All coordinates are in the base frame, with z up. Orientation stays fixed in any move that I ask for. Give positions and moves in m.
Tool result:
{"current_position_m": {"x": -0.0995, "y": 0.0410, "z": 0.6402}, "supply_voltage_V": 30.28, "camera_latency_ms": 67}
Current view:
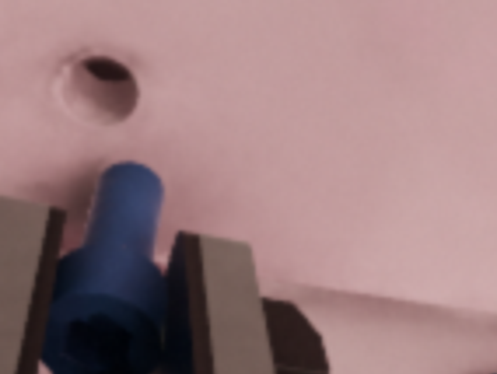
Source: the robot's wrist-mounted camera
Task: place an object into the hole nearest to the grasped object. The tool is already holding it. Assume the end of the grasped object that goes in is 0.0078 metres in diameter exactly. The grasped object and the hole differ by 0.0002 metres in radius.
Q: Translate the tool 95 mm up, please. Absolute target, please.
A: {"x": -0.0995, "y": 0.0410, "z": 0.7352}
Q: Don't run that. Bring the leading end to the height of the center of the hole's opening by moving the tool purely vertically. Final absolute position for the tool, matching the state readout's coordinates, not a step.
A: {"x": -0.0995, "y": 0.0410, "z": 0.6369}
